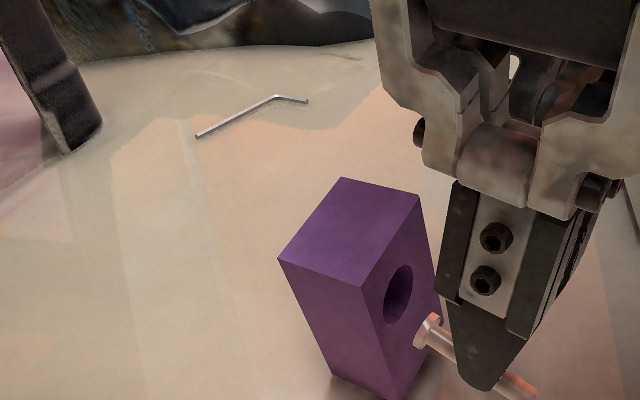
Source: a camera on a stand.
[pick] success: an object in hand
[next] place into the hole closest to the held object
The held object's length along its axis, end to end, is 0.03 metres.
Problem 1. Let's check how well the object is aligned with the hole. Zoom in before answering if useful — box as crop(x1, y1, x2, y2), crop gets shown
crop(370, 130, 640, 400)
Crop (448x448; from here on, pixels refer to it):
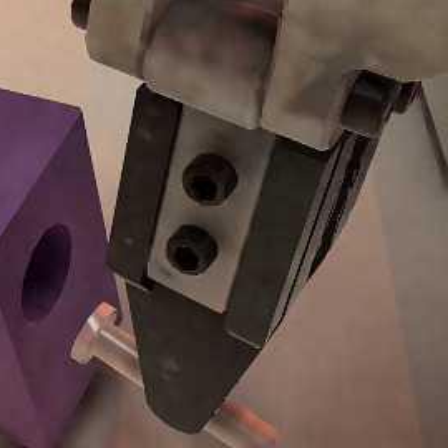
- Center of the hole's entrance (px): [47, 273]
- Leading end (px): [88, 329]
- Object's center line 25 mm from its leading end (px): [238, 428]
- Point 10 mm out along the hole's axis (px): [108, 294]
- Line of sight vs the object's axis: 79 degrees
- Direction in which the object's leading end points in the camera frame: [-0.77, -0.46, 0.44]
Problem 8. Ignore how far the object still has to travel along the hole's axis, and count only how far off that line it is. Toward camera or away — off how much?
8 mm away from the camera.
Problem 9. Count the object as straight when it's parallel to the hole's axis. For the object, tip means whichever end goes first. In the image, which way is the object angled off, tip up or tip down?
Tip up
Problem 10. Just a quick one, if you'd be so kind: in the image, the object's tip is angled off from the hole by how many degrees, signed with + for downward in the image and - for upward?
-13°
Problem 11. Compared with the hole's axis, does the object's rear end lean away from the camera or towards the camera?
Away
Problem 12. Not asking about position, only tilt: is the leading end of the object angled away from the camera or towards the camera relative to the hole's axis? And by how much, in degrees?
Towards, 8 degrees
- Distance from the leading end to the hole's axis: 10 mm
